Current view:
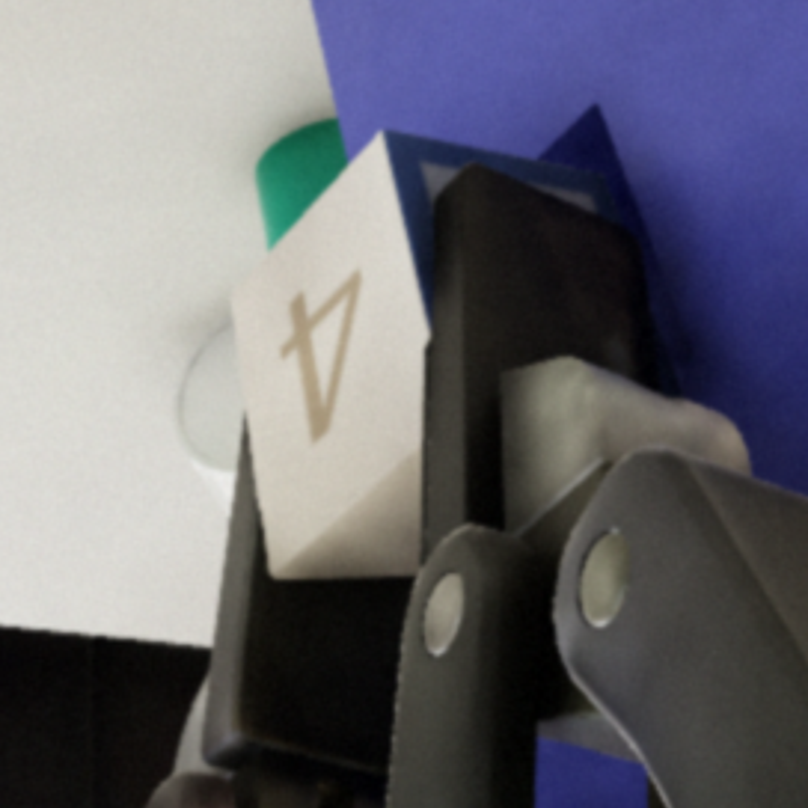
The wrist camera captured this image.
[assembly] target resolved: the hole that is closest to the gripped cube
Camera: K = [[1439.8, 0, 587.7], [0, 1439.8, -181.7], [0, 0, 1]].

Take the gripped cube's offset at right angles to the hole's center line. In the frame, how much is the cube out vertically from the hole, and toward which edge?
7 mm, toward the bottom edge

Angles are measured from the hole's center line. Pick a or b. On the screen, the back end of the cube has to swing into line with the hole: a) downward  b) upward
a

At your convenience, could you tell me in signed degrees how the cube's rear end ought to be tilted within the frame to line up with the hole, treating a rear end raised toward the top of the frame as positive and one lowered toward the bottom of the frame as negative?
-2°

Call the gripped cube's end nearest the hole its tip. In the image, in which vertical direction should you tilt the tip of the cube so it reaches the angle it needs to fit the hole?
Up

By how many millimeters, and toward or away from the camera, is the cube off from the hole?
3 mm toward the camera.

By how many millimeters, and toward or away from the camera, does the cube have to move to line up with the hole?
3 mm away from the camera.

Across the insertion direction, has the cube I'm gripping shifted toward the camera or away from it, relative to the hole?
It has shifted toward the camera.
